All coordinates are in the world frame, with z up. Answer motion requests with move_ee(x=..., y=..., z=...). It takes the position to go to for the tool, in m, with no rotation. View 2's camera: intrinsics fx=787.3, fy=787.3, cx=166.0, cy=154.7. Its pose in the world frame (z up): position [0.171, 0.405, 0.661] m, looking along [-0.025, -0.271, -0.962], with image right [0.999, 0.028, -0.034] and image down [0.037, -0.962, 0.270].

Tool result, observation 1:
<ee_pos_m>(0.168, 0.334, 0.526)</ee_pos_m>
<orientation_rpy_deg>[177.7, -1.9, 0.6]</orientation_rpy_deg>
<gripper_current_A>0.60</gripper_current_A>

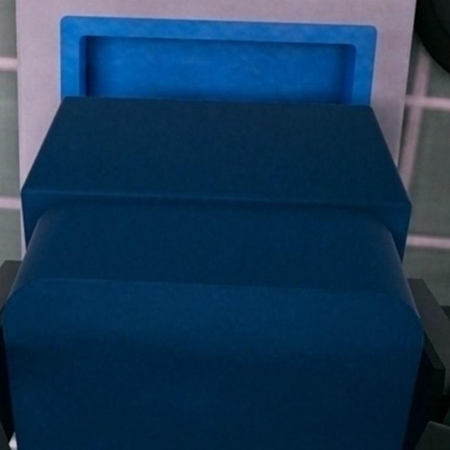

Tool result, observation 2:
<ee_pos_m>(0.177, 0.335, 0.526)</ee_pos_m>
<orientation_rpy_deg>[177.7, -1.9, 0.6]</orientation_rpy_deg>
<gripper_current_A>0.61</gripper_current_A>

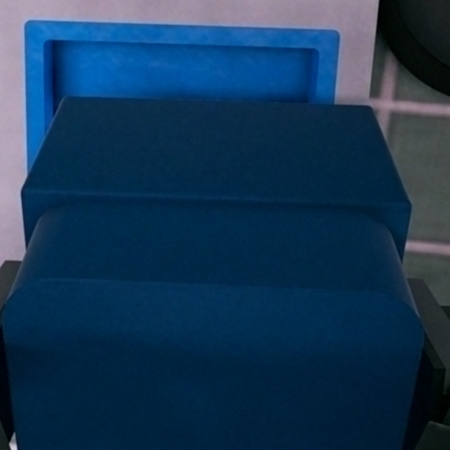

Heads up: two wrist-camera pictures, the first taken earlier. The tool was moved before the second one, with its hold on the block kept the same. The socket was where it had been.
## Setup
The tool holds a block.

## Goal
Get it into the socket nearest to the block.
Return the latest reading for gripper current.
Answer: 0.61 A
